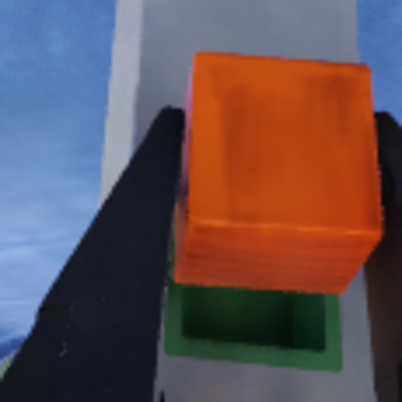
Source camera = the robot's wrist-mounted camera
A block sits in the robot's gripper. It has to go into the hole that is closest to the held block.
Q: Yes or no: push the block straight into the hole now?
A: No. Swing the block's rear end 13 degrees to the right and 4 degrees toward the bottom of the picture, pivoting on its leading end. Move the block 0.0104 m to the right and 0.0010 m toward the bottom of the picture. Then guide it straight in.

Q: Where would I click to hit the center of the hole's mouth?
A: (255, 266)

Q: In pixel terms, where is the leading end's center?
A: (258, 206)

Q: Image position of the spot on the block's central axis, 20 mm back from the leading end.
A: (279, 152)

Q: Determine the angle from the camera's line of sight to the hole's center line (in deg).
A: 25 degrees

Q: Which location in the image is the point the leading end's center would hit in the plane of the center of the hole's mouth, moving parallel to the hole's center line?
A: (199, 256)
